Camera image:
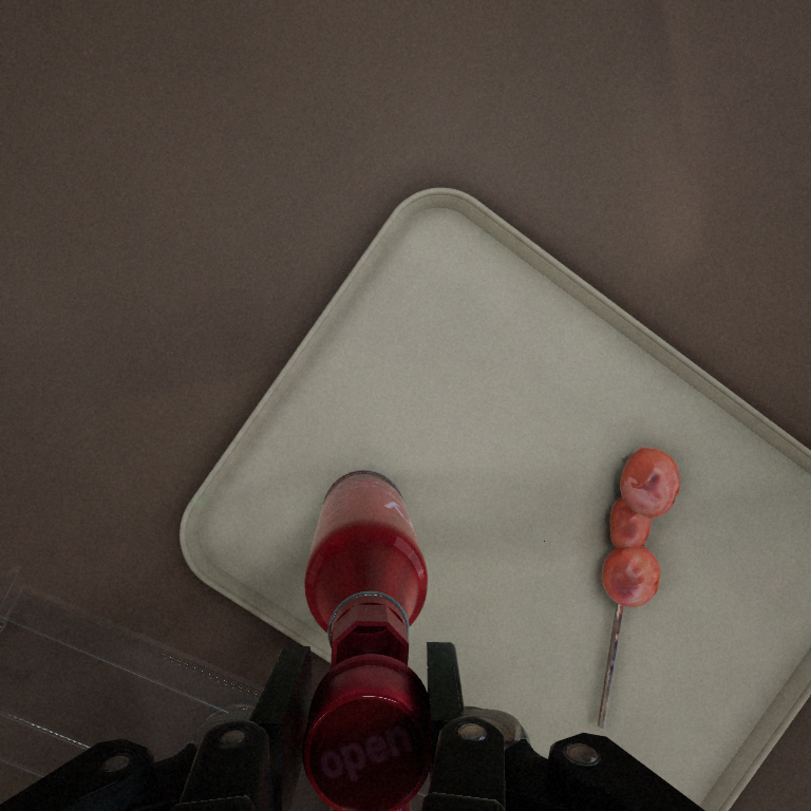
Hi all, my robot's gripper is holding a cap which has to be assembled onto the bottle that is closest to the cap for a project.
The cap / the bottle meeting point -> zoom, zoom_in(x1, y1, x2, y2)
zoom_in(230, 550, 490, 810)
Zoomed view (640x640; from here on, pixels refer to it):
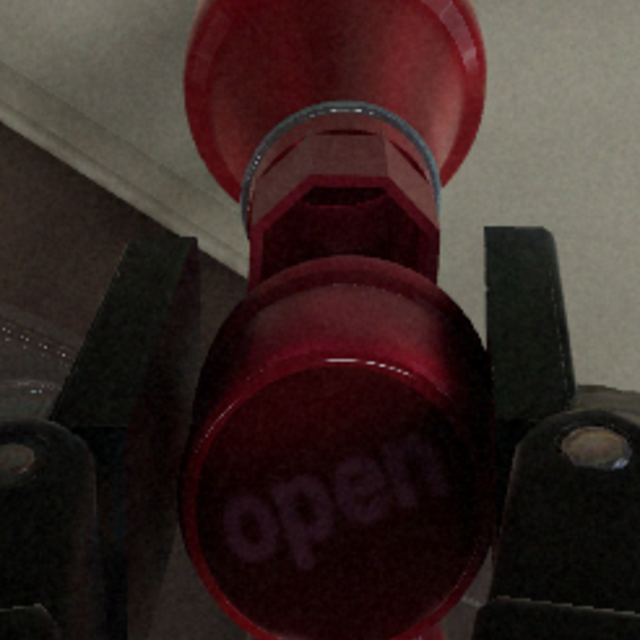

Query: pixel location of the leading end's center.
(347, 405)

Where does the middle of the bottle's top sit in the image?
(343, 267)

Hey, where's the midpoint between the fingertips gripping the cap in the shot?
(352, 339)

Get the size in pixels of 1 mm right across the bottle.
8.5

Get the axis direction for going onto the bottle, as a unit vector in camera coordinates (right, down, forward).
[-0.08, -0.06, 1.00]

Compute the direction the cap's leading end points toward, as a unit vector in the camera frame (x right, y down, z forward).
[-0.01, 0.01, 1.00]

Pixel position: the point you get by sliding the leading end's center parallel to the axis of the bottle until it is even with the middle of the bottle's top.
(341, 259)

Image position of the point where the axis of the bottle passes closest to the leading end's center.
(350, 415)

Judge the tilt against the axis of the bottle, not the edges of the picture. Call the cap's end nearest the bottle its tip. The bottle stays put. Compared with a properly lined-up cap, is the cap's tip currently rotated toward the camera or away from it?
The tip is rotated 4° away from the camera.

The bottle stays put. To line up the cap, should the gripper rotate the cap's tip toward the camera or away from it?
Rotate the tip 4° toward the camera.

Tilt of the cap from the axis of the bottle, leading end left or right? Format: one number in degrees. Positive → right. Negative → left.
4

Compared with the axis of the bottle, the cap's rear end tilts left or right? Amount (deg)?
4 degrees left

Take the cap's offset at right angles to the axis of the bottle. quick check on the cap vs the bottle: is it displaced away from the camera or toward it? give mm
toward the camera, 1.0 mm

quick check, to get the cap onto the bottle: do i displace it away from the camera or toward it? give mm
away from the camera, 1.0 mm
